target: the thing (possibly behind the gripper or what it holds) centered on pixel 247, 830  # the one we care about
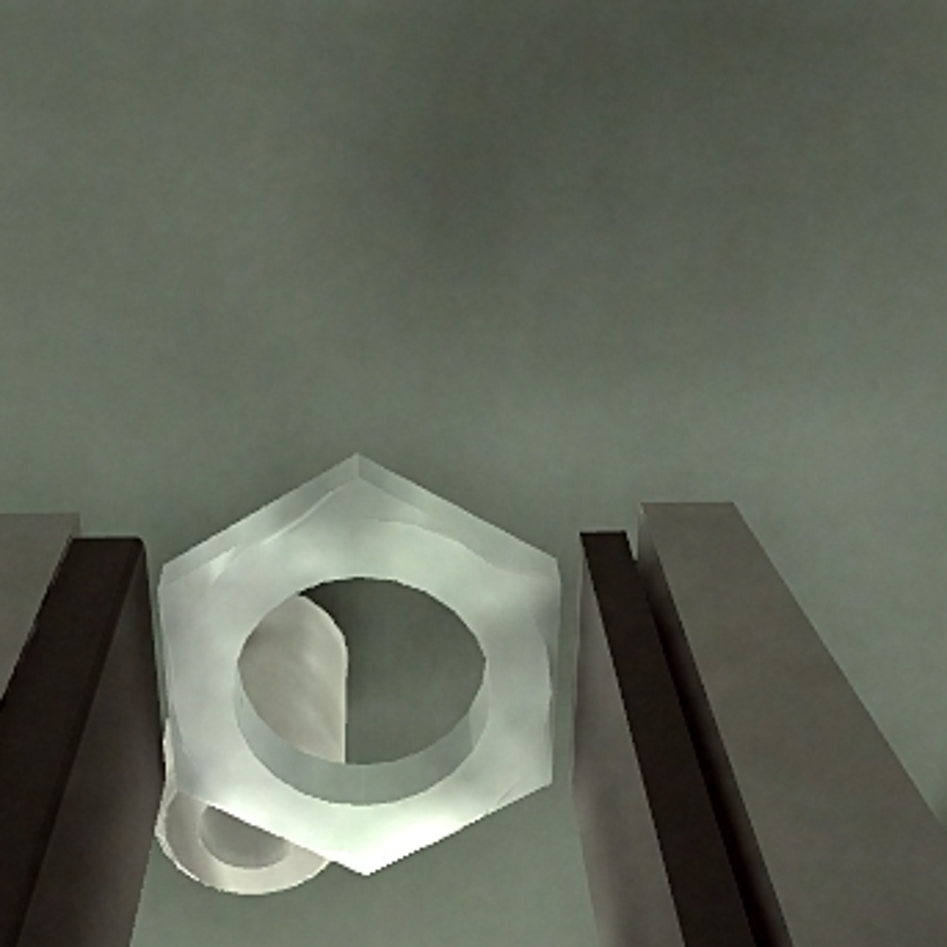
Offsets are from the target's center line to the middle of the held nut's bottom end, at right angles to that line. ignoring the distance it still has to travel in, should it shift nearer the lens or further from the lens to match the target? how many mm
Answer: further from the lens, 20.0 mm
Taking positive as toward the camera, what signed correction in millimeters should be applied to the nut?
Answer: -20.0 mm
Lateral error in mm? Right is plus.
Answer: 5.4 mm
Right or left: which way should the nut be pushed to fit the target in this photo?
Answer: It should be pushed to the left.
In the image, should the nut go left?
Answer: Yes
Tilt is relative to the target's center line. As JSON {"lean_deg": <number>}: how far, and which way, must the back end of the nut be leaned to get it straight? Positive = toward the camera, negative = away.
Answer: {"lean_deg": -6.7}
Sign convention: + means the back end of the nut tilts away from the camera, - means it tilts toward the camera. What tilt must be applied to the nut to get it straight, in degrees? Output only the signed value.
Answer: +6.7
